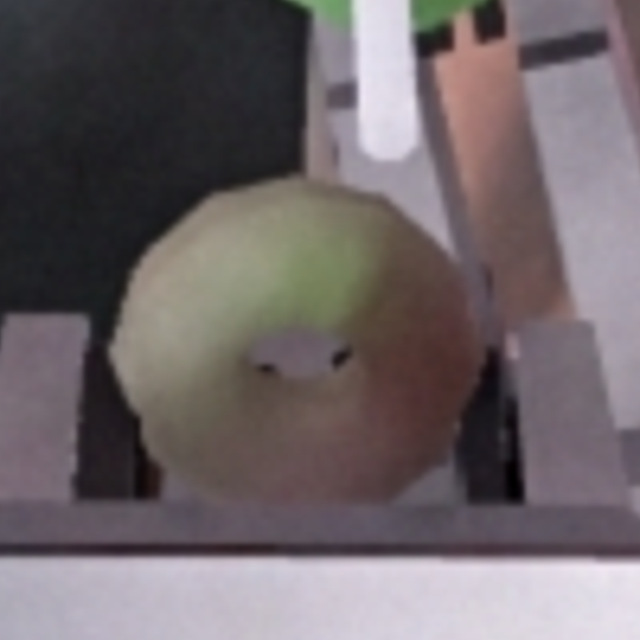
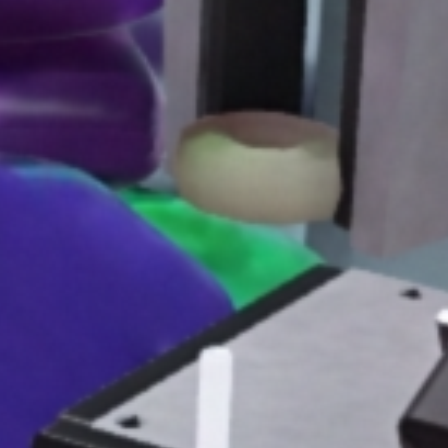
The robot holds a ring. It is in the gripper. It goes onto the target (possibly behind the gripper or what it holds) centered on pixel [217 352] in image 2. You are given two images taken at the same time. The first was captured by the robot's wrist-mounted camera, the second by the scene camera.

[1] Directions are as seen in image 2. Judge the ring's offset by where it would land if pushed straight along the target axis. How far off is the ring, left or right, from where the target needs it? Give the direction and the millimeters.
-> 4 mm right
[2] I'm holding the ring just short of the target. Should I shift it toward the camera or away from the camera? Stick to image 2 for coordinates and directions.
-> I should shift it away from the camera.
